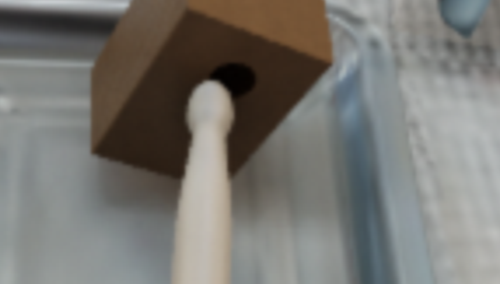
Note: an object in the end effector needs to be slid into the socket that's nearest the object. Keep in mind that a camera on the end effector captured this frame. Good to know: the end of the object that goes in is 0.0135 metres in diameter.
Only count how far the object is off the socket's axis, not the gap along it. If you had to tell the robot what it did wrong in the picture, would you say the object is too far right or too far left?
I'd say it's too far left.
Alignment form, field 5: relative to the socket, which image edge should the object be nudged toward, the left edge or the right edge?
Right edge
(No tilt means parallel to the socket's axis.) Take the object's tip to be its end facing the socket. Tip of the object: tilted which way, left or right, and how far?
5.9° to the right
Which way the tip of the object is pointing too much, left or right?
It points too much to the right.
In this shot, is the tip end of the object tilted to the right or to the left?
It's tilted to the right.
